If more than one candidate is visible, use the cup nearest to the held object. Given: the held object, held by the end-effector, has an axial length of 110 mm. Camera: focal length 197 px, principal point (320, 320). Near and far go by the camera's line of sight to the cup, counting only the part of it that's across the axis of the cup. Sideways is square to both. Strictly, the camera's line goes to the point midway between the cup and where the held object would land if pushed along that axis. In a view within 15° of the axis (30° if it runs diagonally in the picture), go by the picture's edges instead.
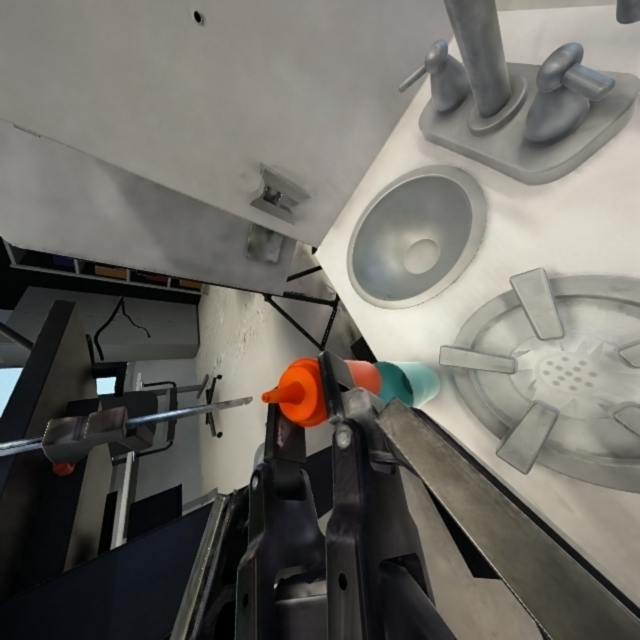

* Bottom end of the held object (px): (362, 380)
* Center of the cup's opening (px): (385, 389)
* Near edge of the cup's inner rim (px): (410, 384)
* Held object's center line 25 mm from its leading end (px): (350, 382)
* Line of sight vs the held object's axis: 22°
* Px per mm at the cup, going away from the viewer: 1.0
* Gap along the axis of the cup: 7 mm
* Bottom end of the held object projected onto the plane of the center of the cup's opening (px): (367, 379)
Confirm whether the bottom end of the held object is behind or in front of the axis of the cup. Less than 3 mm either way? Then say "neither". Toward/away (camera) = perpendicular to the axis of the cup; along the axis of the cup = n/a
Behind
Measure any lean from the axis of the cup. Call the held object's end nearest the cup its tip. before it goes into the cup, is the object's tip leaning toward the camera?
no
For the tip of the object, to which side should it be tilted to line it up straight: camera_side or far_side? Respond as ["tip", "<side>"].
["tip", "camera_side"]
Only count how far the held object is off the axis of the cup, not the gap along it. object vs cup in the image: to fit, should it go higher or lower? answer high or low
low
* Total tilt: 16°
